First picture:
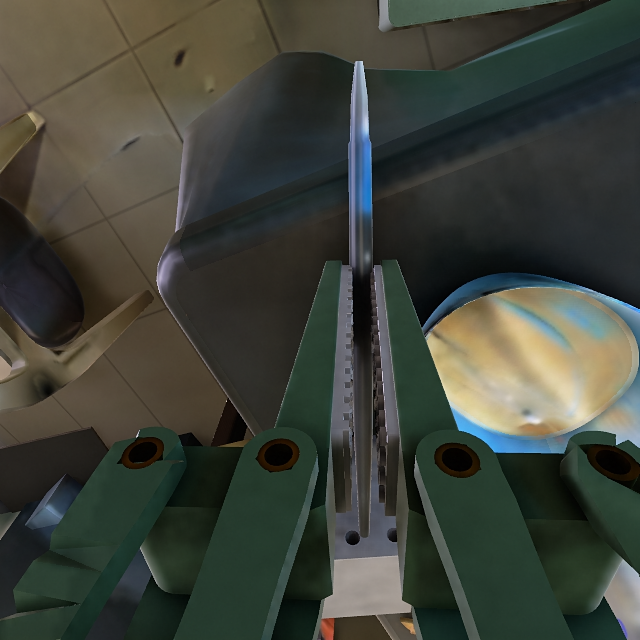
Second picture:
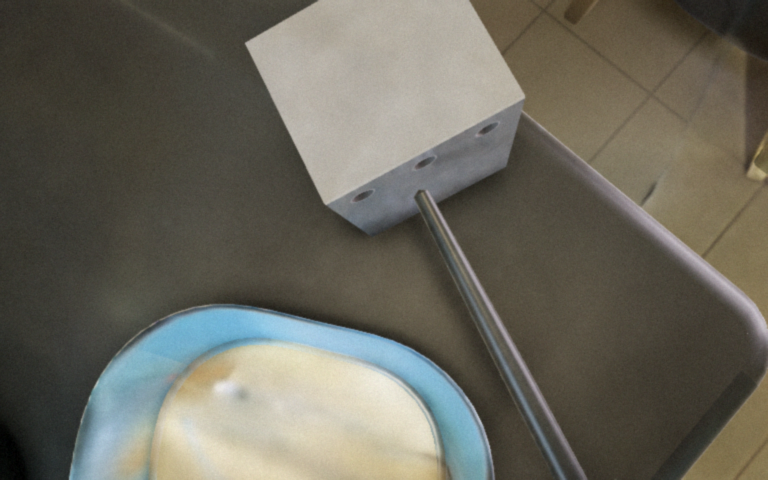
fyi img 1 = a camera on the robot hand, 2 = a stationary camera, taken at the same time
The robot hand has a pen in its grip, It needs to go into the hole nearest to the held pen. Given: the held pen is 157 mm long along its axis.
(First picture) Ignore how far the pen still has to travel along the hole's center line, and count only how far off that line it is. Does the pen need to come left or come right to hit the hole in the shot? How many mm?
Left, 4.5 mm
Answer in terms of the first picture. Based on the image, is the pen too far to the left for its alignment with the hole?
No
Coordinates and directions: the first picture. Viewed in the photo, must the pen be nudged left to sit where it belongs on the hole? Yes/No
Yes
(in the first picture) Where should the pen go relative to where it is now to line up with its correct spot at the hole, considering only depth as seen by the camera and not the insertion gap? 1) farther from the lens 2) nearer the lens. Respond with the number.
1
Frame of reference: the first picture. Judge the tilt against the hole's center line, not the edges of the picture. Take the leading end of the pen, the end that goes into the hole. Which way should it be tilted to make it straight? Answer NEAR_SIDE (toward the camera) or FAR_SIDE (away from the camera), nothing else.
FAR_SIDE
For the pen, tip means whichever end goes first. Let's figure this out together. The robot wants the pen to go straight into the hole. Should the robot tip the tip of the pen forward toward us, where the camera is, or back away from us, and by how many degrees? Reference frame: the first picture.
Back away from us, 10.8 degrees.
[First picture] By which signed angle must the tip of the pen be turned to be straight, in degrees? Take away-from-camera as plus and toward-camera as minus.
+10.8°
